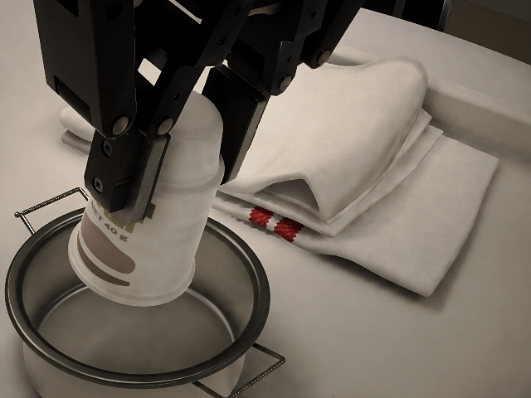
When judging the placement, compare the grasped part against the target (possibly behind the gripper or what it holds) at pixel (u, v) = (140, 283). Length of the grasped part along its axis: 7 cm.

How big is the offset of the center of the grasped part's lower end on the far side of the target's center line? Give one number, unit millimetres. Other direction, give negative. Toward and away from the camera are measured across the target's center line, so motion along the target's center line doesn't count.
-8

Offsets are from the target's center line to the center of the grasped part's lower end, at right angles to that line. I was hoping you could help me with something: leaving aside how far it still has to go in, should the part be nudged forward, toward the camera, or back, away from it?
back

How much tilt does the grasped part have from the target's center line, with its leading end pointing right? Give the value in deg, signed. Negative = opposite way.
-10

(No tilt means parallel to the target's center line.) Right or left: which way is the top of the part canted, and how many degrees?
Right, 10 degrees

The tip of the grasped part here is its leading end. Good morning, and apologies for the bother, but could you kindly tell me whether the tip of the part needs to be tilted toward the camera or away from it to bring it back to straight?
Toward

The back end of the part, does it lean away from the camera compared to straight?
No

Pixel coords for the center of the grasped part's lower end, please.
(131, 258)

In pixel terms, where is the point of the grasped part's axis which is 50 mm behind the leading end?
(166, 153)

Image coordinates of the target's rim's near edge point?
(134, 373)

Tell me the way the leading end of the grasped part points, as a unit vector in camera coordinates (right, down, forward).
[-0.31, 0.72, 0.62]

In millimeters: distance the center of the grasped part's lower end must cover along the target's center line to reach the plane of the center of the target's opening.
20 mm

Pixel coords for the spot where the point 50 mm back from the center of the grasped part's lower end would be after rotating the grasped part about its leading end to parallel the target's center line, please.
(139, 144)

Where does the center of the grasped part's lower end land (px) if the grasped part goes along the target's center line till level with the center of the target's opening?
(129, 298)

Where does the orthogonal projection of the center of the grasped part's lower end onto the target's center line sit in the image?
(143, 243)
